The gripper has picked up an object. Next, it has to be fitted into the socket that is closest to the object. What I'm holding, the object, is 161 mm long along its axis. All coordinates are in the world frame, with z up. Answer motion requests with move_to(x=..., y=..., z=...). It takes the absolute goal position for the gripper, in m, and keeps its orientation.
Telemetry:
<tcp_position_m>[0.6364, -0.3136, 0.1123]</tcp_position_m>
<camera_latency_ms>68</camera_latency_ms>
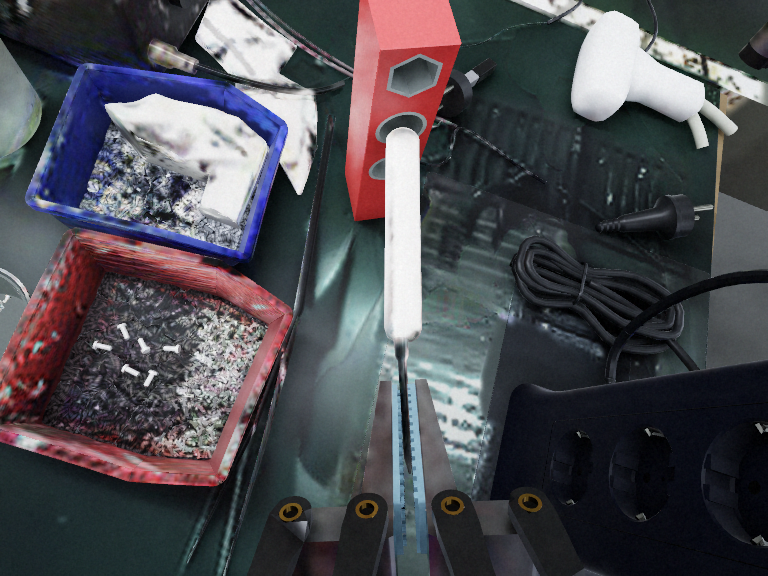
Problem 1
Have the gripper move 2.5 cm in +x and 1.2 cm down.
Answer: move_to(x=0.6614, y=-0.3136, z=0.1003)
